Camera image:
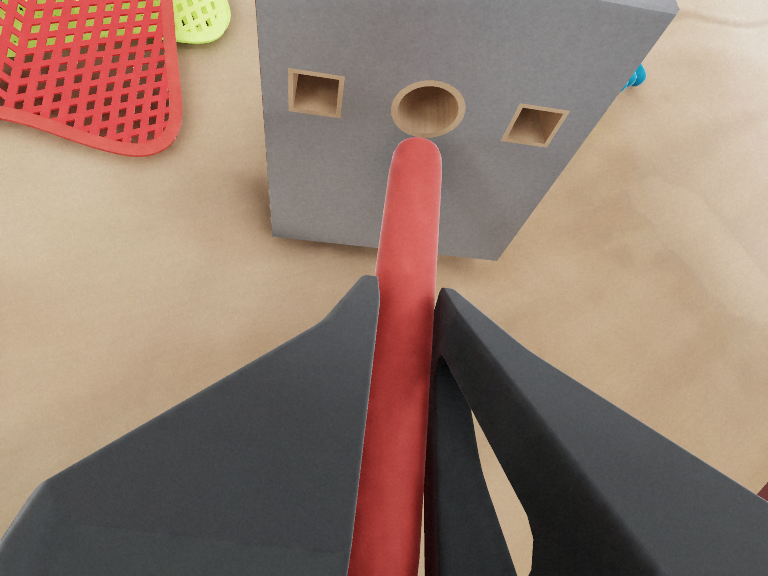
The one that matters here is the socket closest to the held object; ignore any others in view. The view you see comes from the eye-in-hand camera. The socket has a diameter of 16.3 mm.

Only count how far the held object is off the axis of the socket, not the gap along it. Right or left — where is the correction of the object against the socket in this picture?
Right

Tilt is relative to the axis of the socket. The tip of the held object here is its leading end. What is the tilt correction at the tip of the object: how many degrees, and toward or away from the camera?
2° toward the camera

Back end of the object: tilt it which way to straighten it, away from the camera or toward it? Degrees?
Away from the camera, 2°

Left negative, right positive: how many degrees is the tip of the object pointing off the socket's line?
4°

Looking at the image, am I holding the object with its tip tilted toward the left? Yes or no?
No
